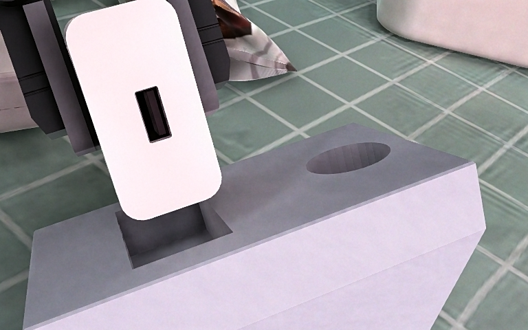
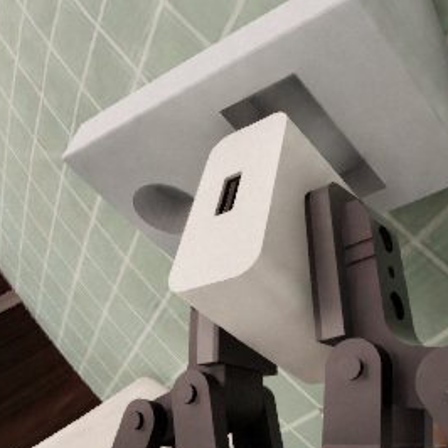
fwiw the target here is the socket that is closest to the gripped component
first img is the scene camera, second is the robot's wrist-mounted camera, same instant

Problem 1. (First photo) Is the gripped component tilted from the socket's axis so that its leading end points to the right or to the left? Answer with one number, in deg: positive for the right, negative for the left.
0
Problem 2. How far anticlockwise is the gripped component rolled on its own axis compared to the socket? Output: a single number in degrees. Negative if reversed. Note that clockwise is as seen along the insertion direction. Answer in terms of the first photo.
0
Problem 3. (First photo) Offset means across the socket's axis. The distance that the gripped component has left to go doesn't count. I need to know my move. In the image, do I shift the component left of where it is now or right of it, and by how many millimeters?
Left of it, 1.8 mm
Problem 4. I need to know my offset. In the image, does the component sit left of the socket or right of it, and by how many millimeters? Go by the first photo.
Right of it, 1.8 mm
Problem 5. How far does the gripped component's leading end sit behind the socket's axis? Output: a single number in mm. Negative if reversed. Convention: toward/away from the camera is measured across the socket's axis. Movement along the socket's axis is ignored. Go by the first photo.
+2.7
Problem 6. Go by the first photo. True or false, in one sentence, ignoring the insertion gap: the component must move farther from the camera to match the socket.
False, it must not move farther from the camera.
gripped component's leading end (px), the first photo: (162, 185)
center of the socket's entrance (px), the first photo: (167, 221)
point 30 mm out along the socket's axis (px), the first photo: (134, 120)
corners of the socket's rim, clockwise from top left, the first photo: (114, 212), (193, 185), (233, 232), (132, 269)
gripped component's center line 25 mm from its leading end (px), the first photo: (136, 100)
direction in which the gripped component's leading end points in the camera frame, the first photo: [0.24, 0.93, 0.29]
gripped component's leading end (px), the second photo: (302, 183)
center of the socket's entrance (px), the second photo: (306, 152)
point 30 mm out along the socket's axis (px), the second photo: (296, 231)
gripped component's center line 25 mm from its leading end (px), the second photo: (292, 253)
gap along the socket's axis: 9.6 mm
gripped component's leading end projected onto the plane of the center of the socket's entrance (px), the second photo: (305, 160)
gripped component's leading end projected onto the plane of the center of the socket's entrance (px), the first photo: (172, 216)
